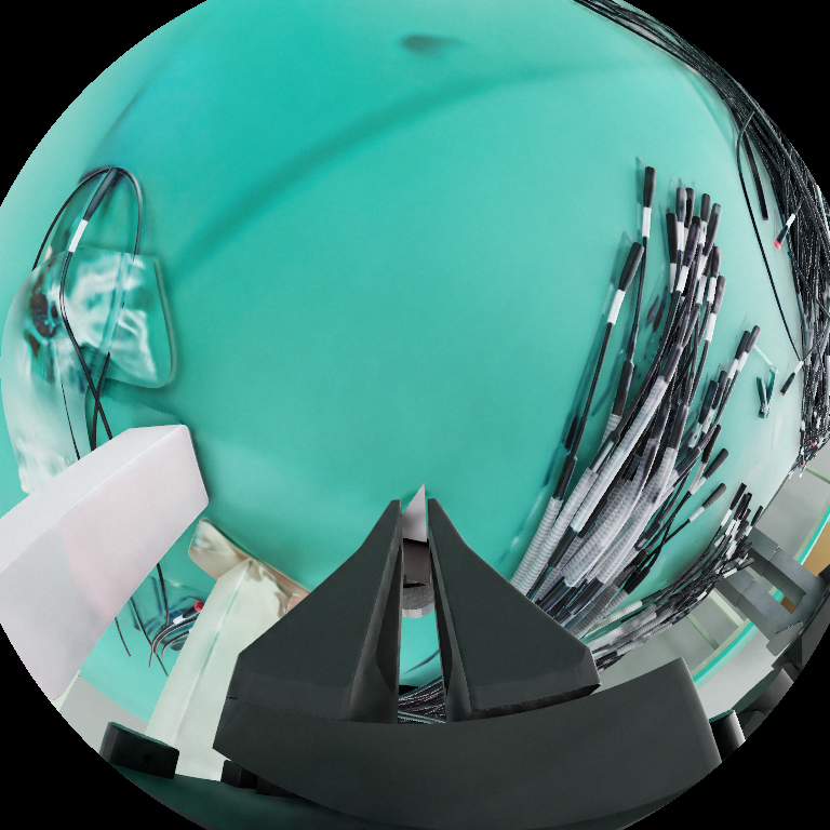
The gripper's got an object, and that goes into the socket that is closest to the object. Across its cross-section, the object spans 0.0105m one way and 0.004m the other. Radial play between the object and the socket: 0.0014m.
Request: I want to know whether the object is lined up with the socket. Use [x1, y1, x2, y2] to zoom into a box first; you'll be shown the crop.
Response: [350, 510, 460, 620]
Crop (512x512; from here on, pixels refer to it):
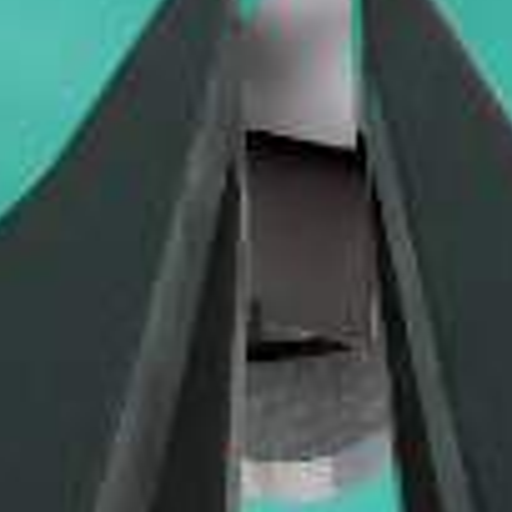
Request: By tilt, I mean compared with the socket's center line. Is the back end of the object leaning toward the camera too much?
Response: No
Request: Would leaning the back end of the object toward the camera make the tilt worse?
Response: No
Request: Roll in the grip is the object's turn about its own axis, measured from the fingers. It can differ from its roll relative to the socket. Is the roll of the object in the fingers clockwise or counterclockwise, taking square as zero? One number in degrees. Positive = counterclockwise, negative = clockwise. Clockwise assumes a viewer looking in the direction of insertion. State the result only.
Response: -17
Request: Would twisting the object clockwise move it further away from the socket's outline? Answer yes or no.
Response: Yes
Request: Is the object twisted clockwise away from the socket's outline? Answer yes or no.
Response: Yes
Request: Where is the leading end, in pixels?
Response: [322, 322]
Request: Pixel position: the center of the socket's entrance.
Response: [282, 326]
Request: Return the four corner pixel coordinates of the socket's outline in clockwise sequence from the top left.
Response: [208, 302], [348, 285], [359, 349], [215, 367]
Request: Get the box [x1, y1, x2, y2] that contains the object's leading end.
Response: [262, 292, 383, 352]
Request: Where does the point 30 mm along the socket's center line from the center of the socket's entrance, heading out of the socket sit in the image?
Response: [261, 193]
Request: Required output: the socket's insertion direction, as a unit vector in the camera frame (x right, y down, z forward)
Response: [0.04, 0.76, 0.64]
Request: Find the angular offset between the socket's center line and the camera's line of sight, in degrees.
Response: 20°
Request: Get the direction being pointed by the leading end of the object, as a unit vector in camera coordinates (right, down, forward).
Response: [0.05, 0.81, 0.58]
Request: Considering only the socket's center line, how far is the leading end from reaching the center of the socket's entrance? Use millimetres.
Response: 1 mm
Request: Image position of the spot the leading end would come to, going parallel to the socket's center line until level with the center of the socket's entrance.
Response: [323, 325]
